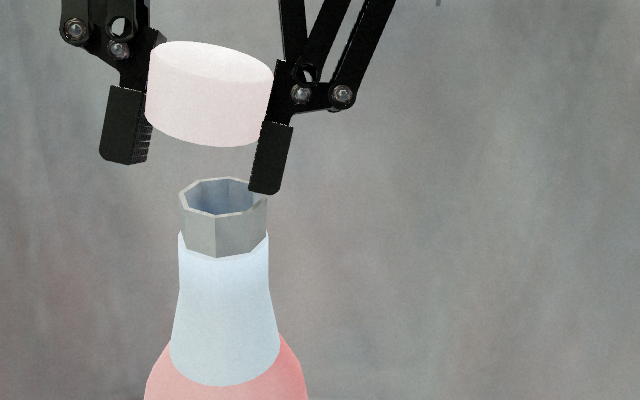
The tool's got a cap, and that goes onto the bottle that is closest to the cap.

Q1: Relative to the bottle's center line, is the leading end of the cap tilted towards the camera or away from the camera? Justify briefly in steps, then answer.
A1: If it were straight, the cap would be seen about 70° from end-on
It's seen about 68° from end-on
Its top leans 70 - 68 = 2° towards the camera, so its leading end points away from the camera
Answer: away

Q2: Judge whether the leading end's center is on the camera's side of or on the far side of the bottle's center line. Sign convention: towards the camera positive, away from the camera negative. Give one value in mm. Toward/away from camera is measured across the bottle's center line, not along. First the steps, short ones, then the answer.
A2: Leading end at [205, 120], bottle at [222, 195]
Gap along the axis ≈ 22.2 mm
Pushed straight on, it lands at [208, 196]
Its miss has a component of 0.2 px towards the camera
Scale that way ≈ 1.69 px/mm
Offset = 0.2 / 1.69 = 0.1 mm
Answer: 0.1
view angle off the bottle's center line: 62°
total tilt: 10°
